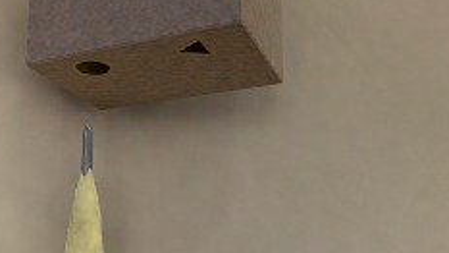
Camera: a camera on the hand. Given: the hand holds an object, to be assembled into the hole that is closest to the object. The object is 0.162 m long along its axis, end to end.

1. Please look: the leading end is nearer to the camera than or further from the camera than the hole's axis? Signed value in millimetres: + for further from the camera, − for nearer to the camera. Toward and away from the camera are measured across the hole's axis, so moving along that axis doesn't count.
-7.7
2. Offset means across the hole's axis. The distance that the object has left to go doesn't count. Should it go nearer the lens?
No
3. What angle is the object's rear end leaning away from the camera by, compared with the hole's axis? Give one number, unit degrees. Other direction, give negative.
0
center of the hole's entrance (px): (92, 68)
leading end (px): (88, 125)
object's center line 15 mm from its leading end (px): (85, 201)
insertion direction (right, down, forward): [0.03, -0.98, 0.19]
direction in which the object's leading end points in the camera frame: [0.02, -0.98, 0.18]
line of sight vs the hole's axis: 67°
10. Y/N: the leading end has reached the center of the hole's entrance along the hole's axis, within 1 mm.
no
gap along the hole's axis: 15.1 mm
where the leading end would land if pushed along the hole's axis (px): (91, 52)
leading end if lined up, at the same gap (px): (89, 136)
